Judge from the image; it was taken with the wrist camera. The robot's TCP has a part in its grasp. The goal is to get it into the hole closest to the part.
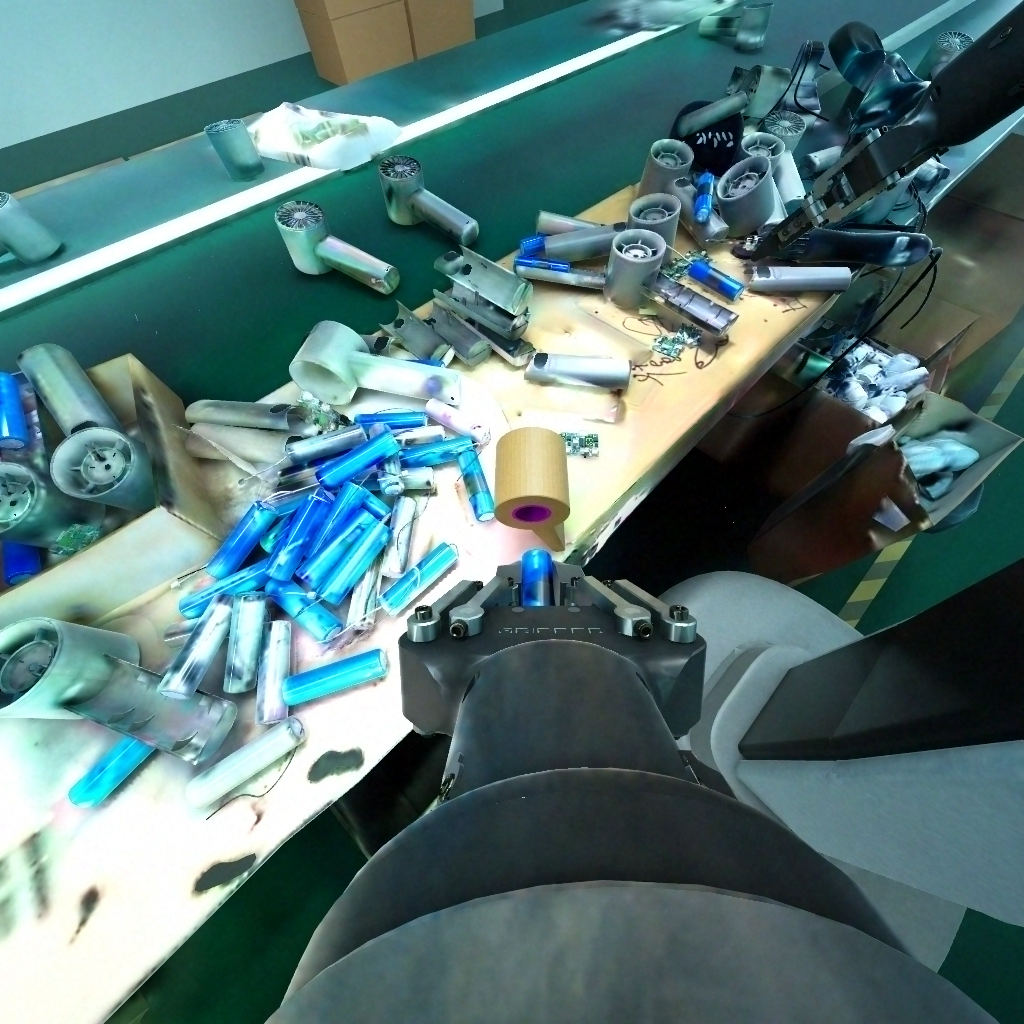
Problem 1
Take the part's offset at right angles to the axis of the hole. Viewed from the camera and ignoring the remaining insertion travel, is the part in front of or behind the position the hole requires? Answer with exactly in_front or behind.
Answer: in_front
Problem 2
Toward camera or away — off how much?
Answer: 3 mm toward the camera.
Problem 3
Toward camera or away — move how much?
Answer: 3 mm away from the camera.
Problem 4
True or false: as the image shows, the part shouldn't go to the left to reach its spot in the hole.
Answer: False
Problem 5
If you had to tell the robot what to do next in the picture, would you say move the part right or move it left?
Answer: I'd say move it left.
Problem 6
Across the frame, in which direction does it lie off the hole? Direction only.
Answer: right
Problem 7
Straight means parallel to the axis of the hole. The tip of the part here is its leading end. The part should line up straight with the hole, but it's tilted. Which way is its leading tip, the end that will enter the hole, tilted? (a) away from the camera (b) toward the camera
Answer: a
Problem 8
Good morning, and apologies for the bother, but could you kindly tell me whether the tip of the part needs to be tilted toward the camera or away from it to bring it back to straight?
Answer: Toward
